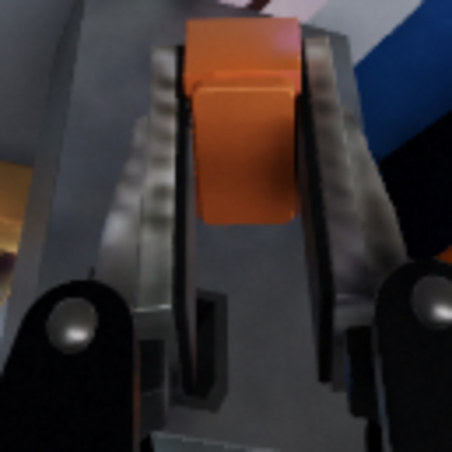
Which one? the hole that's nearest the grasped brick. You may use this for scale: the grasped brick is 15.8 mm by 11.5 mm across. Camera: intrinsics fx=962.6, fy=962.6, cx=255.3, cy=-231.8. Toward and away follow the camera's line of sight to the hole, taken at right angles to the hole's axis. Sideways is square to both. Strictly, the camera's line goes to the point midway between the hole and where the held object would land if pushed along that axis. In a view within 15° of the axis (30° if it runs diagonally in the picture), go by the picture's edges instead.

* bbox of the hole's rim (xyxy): [91, 279, 216, 400]
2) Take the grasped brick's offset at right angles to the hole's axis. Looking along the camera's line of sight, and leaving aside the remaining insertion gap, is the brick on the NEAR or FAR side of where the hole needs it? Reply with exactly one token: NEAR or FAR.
FAR
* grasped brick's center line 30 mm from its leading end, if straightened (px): (326, 59)
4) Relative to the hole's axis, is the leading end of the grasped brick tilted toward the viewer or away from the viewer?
away
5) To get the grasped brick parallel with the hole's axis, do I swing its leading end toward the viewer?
yes
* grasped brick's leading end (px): (247, 194)
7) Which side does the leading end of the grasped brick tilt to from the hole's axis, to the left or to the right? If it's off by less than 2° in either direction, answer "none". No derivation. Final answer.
right
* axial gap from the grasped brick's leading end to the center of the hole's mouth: 36.9 mm
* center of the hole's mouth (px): (157, 338)
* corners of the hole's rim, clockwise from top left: (101, 279), (215, 301), (216, 400), (91, 379)
